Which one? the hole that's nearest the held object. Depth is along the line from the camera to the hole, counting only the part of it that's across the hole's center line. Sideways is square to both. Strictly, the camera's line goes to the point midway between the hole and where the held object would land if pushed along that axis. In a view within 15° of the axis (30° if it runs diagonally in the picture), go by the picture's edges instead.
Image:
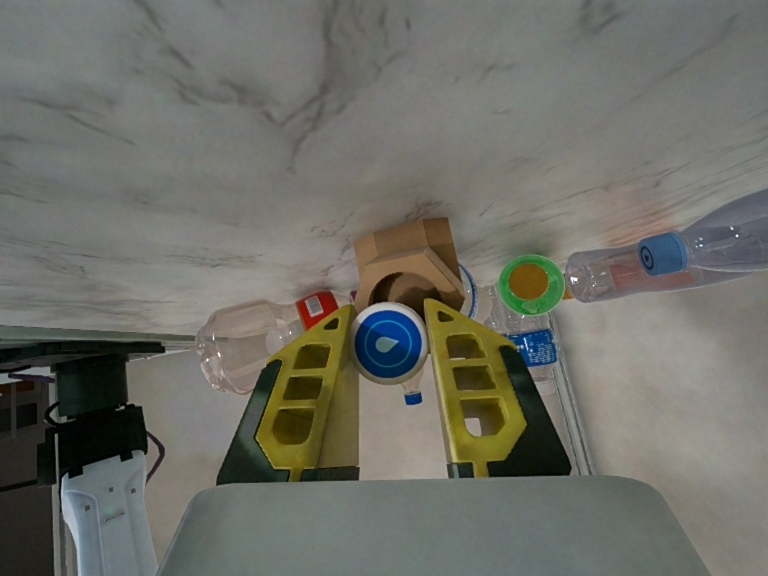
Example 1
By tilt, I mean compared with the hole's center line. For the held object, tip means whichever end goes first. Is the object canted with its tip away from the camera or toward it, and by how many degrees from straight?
Tip away from the camera, 19°
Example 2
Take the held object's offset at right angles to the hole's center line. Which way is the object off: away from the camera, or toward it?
away
